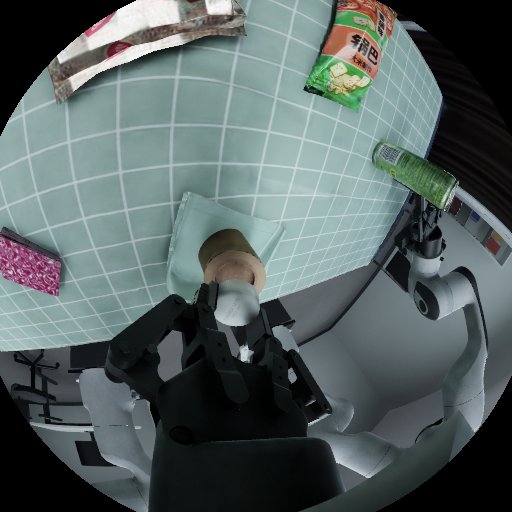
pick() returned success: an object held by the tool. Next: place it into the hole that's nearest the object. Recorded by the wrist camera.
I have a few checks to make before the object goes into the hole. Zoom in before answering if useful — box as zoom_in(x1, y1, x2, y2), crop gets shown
zoom_in(180, 230, 280, 330)
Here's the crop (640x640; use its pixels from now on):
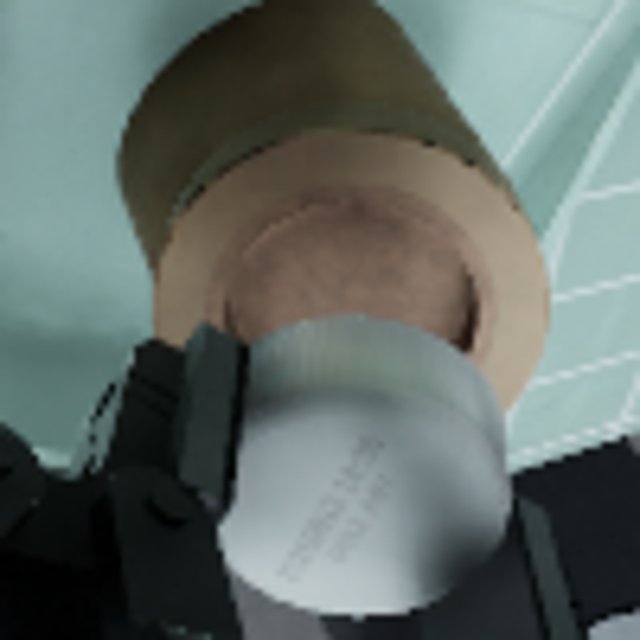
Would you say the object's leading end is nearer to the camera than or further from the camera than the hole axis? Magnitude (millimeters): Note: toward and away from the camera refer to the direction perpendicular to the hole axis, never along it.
Nearer, 3.0 mm
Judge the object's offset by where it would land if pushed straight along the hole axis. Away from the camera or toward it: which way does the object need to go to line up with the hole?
away
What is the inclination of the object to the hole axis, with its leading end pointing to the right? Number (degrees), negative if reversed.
5
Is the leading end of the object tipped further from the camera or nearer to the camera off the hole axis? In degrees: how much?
Nearer, 6°
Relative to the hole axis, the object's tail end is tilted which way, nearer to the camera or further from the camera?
Further
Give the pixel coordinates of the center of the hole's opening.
x=351, y=318
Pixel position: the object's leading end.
x=356, y=437
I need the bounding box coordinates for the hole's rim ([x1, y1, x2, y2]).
[224, 201, 478, 425]
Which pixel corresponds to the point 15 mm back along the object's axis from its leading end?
x=350, y=511
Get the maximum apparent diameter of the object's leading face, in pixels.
301 px
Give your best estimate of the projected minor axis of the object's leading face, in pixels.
228 px
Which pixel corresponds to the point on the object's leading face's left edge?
x=207, y=434
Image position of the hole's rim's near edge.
x=346, y=201
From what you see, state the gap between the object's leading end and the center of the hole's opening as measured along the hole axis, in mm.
40.3 mm
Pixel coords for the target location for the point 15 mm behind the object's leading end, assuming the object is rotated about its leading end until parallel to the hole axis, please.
x=359, y=501
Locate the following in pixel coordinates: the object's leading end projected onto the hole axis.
x=357, y=455
